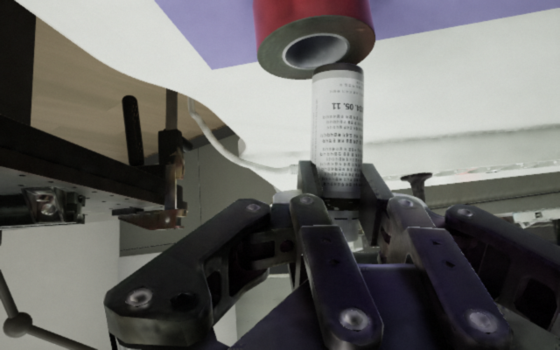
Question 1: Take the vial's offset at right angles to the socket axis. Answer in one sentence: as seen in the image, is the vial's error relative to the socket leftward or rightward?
Its error is rightward.
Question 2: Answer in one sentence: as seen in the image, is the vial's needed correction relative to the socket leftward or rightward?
Its needed correction is leftward.
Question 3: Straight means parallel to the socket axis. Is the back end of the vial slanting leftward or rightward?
It slants leftward.
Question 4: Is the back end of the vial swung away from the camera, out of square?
Yes
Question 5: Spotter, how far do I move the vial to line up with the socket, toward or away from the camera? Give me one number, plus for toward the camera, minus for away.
+11 mm
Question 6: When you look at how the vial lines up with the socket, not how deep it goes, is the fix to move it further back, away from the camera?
No
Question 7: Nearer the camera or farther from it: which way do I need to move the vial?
Nearer the camera.
